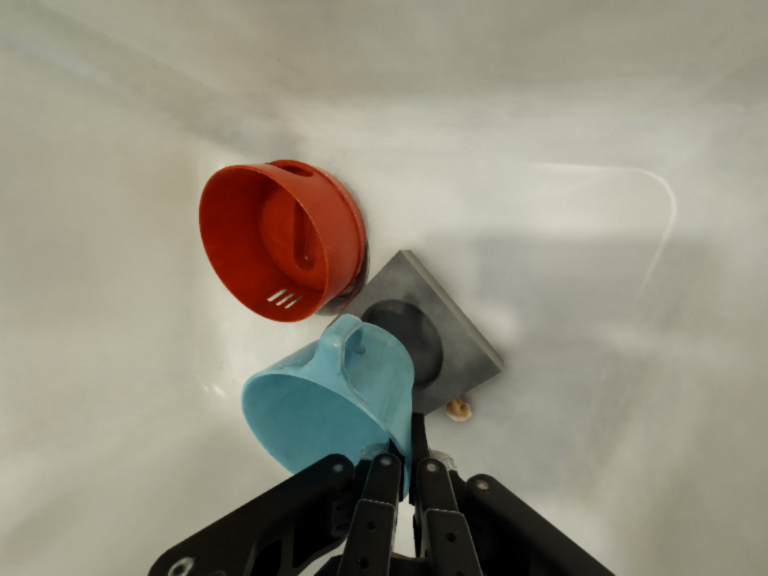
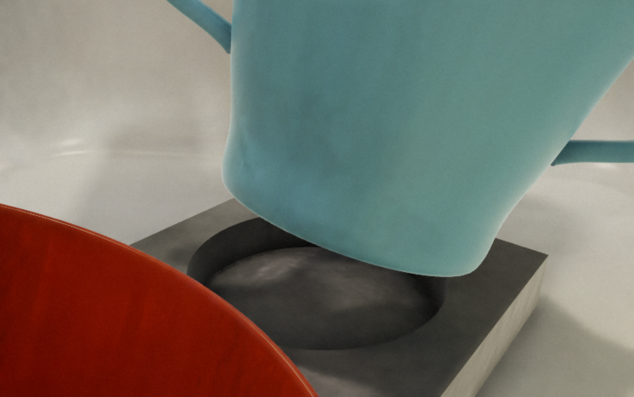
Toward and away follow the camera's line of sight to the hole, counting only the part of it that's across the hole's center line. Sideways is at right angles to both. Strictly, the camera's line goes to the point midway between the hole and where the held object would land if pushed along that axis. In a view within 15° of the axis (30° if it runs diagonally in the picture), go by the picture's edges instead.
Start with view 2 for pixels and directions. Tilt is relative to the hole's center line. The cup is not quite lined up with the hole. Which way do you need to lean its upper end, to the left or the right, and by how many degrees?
To the left, 15.9°
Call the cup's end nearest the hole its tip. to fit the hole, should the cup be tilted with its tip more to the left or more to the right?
right
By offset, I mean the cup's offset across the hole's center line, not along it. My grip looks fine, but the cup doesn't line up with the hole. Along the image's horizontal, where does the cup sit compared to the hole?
To the right of it.
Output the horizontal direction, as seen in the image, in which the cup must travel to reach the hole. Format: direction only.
left
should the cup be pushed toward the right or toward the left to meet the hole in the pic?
toward the left
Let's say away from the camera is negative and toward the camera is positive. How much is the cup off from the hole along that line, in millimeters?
+10 mm
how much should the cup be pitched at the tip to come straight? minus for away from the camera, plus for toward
-12.1°
